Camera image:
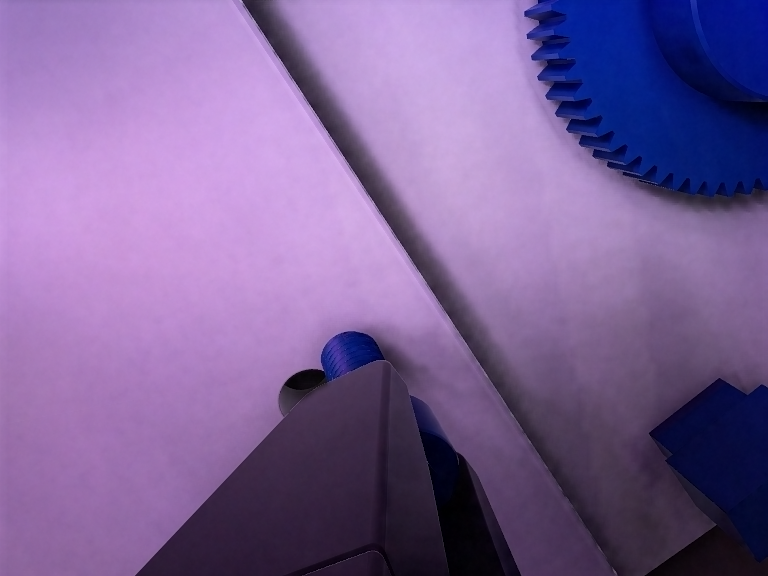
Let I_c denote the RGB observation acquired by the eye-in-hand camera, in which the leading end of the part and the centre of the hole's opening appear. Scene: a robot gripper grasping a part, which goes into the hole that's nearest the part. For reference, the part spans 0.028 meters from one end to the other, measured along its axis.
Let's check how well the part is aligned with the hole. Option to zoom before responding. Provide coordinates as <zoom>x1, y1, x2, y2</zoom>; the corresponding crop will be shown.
<zoom>160, 240, 450, 530</zoom>
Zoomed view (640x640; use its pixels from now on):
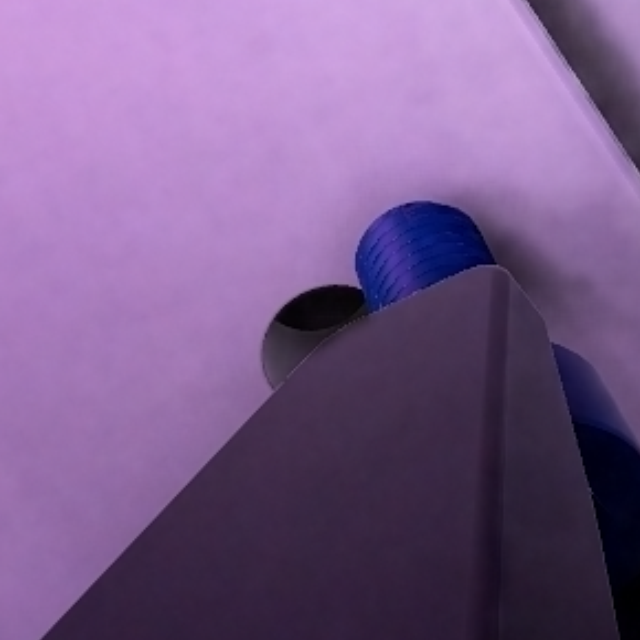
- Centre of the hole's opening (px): (333, 352)
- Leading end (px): (419, 255)
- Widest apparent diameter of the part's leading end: 131 px
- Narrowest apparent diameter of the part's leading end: 112 px
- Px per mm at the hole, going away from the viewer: 14.1
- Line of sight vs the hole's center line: 25 degrees
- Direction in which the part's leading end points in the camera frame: [-0.25, -0.38, 0.89]
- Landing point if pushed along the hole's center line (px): (413, 242)
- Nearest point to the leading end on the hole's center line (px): (337, 367)
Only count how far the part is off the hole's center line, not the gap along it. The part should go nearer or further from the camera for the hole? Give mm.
Further, 5 mm.
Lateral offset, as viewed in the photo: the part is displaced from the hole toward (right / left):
Right
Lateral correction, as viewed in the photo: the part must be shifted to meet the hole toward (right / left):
Left
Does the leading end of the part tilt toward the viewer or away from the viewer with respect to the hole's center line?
Toward
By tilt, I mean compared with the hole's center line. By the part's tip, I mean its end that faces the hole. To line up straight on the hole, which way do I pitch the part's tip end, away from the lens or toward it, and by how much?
Away from the lens, 7°
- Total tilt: 8 degrees
